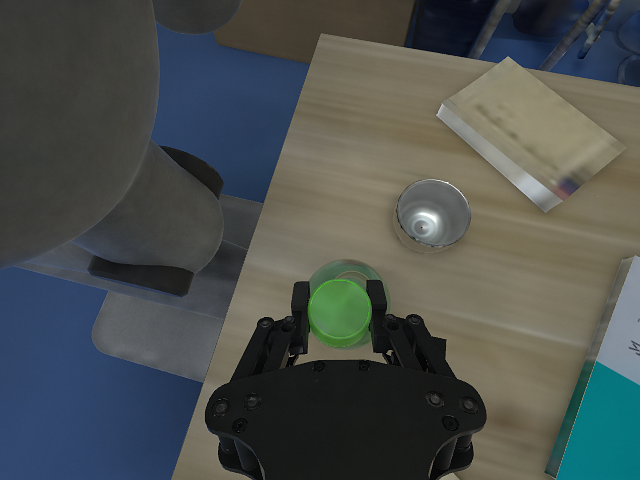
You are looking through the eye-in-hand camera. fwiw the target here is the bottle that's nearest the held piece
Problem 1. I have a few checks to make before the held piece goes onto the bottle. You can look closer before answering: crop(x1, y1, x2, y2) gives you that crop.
crop(220, 250, 420, 450)
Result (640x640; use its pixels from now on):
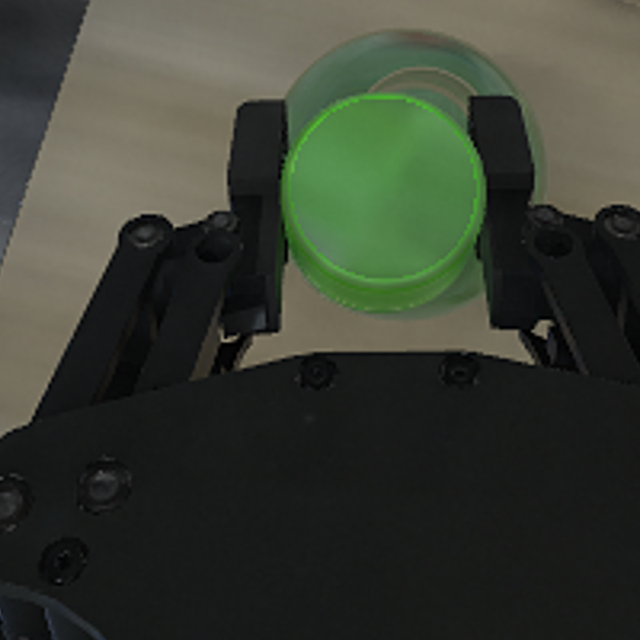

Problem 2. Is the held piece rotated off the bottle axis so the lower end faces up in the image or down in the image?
Down

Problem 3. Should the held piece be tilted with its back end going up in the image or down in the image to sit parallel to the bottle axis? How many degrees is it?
Down, 9 degrees

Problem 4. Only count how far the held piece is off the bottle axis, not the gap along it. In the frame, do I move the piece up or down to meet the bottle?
up

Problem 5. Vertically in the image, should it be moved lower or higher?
Higher

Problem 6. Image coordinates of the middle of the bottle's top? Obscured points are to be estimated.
x=422, y=135

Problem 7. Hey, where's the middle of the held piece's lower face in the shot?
x=380, y=214

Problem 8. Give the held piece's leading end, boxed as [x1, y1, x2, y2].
[285, 123, 477, 313]

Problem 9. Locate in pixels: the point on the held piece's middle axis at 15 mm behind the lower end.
x=380, y=188

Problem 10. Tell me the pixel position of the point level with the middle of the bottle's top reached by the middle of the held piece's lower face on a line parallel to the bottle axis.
x=378, y=223

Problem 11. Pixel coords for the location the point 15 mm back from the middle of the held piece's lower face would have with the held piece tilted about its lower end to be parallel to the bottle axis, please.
x=382, y=205
